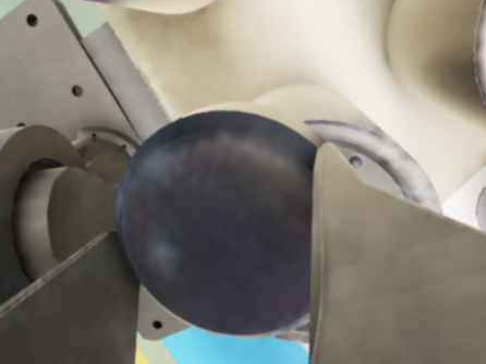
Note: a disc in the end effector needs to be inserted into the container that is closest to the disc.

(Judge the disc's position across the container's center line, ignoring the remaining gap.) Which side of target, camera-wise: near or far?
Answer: Near.
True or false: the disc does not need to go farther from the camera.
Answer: False
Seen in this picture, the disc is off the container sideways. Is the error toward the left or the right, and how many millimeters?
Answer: Toward the left, 20.1 mm
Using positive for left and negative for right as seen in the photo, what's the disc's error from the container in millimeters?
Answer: +20.1 mm
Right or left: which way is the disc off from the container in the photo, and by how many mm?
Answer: Left, 20.1 mm
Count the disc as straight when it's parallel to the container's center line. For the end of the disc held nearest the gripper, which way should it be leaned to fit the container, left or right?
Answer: right
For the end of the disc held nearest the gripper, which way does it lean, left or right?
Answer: left
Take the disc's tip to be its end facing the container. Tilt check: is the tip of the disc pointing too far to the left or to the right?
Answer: right
